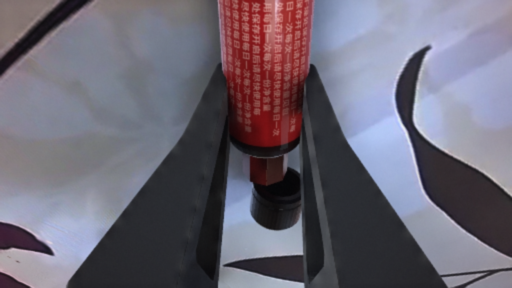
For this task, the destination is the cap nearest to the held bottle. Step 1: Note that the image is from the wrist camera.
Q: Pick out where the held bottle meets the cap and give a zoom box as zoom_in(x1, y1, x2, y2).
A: zoom_in(150, 40, 360, 250)
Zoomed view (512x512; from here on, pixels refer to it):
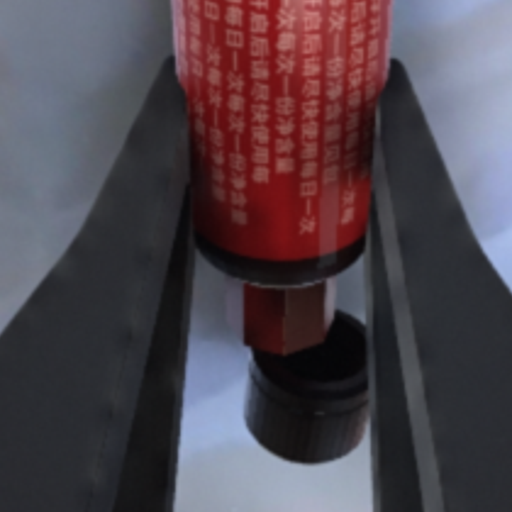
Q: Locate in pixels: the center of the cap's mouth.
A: [318, 345]
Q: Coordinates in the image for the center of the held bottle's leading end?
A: [280, 317]
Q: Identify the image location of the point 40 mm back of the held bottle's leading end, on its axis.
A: [282, 64]
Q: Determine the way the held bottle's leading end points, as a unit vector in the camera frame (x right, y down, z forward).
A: [0.01, 0.79, 0.62]
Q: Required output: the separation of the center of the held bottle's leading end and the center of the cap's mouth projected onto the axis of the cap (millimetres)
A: 6.3 mm
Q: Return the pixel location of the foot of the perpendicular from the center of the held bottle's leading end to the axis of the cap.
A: [325, 314]
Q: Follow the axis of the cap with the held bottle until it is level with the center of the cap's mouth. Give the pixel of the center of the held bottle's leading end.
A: [274, 349]
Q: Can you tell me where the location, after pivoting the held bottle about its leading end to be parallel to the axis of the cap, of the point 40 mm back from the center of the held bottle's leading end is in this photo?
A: [322, 69]
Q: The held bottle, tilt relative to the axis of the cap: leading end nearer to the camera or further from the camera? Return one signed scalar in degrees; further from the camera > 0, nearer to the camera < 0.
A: 0
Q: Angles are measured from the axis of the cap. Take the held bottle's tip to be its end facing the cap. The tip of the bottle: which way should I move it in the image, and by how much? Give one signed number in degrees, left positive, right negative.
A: 7°
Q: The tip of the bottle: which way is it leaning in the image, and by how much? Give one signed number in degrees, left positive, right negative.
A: -7°
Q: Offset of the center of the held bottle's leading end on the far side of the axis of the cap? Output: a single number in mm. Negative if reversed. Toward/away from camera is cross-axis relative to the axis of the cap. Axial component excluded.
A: -2.5
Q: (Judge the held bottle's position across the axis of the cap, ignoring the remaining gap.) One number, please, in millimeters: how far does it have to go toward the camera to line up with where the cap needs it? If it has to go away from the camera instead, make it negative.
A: -2.5 mm
